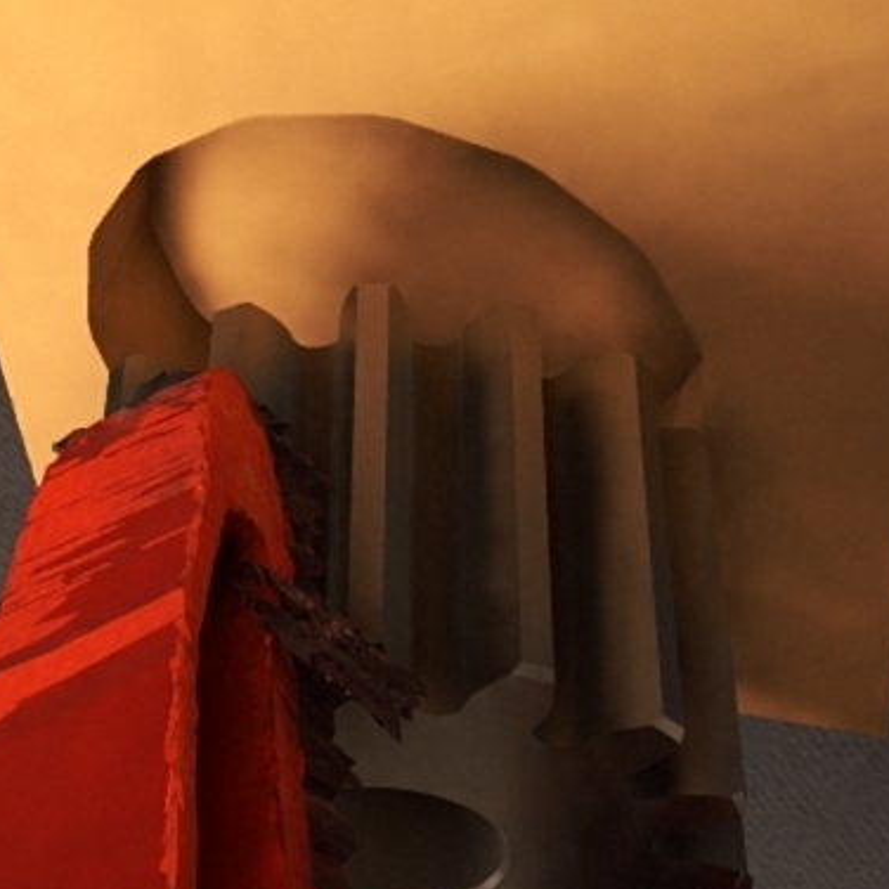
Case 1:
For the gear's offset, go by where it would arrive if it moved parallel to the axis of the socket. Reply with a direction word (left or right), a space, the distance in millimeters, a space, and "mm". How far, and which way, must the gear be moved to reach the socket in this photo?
left 3.0 mm
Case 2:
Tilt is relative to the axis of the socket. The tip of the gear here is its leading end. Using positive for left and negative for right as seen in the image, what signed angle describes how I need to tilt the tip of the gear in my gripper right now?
-14.4°
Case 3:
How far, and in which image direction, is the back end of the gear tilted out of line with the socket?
14.4° to the right
